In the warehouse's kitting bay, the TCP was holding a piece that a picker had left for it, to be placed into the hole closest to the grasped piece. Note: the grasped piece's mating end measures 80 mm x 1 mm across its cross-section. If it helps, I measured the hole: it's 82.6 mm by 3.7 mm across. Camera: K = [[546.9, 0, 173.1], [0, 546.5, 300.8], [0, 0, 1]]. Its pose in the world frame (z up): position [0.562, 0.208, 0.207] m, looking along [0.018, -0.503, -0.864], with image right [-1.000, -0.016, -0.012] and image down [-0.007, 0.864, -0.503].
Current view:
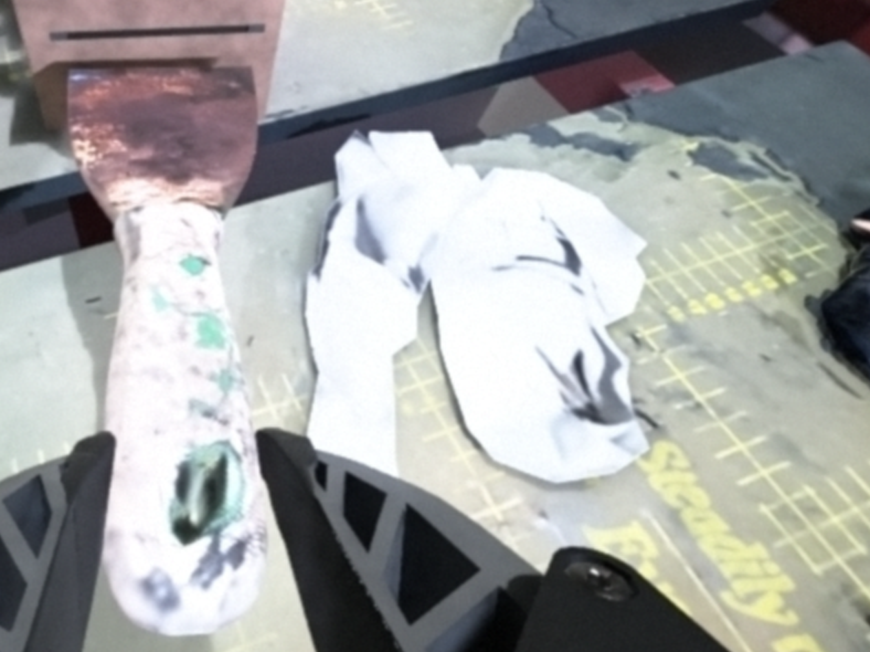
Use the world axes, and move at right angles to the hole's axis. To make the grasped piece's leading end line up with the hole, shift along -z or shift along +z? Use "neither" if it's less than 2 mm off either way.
+z
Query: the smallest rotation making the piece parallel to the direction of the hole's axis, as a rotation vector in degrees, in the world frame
[-12, -1, 1]
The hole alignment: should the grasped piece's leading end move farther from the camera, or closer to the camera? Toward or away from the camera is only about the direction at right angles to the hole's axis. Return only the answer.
Closer
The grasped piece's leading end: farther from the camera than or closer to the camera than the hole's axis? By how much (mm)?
3.3 mm farther
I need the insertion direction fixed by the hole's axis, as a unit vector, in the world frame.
[0.08, -1.00, 0.00]
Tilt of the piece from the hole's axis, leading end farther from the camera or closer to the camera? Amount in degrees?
12° farther
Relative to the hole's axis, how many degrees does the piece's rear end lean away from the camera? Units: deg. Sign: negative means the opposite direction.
-12
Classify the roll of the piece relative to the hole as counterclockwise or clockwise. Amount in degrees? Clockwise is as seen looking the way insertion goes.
1° clockwise
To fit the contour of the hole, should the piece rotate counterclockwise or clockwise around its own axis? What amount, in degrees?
1° counterclockwise
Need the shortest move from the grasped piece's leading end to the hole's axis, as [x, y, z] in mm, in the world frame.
[0.2, 0.0, 3.2]
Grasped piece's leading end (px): (160, 68)
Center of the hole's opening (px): (157, 32)
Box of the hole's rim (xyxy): [65, 25, 249, 39]
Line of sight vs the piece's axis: 25°
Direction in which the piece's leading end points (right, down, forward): [-0.04, -0.74, 0.67]
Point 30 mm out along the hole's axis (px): (161, 75)
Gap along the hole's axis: 20.9 mm
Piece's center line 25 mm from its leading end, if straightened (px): (163, 107)
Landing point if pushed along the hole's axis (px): (158, 39)
